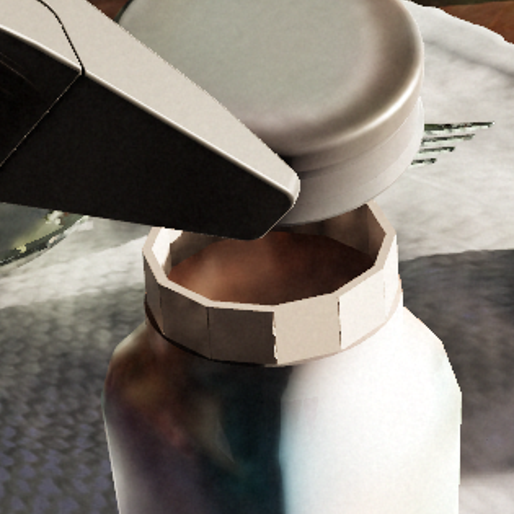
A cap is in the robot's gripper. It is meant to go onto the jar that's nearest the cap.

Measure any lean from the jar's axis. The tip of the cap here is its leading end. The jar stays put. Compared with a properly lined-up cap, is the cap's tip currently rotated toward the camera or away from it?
The tip is rotated 11° away from the camera.
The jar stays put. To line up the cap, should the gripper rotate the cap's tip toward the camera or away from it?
Rotate the tip 11° toward the camera.
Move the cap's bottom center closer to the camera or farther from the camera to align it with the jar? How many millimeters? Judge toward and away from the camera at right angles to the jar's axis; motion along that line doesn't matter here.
Farther, 19 mm
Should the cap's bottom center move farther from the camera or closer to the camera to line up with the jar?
Farther
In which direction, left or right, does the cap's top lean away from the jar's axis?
Right
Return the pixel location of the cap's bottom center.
[263, 121]
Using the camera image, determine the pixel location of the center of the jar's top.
[269, 241]
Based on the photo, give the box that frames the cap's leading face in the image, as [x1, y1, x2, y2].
[104, 21, 423, 229]
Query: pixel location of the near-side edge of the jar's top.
[273, 311]
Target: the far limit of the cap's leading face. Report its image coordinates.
[258, 20]
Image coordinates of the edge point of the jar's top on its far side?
[264, 175]
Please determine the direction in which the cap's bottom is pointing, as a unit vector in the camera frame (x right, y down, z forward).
[0.02, 0.77, 0.64]
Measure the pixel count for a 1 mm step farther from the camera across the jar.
3.8
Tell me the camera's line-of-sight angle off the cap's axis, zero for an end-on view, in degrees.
49°
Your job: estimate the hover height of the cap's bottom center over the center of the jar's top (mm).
31 mm
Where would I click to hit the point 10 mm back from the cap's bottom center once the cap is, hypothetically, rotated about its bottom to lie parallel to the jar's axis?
[259, 54]
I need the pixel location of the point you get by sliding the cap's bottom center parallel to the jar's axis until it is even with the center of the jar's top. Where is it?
[276, 315]
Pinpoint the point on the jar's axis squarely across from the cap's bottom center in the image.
[256, 51]
